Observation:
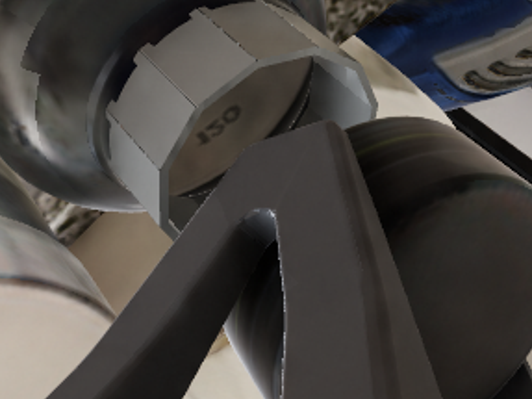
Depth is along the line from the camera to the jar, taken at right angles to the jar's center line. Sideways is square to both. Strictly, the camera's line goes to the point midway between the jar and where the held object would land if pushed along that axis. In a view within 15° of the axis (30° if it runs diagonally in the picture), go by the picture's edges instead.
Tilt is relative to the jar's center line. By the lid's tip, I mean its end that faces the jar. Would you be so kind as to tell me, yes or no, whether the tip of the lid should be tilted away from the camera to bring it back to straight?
No
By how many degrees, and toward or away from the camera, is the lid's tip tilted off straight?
12.8 degrees, away from the camera.
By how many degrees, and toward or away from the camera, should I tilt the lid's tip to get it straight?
12.8 degrees, toward the camera.
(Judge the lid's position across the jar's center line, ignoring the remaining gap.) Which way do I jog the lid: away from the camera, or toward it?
toward
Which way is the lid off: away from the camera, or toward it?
away
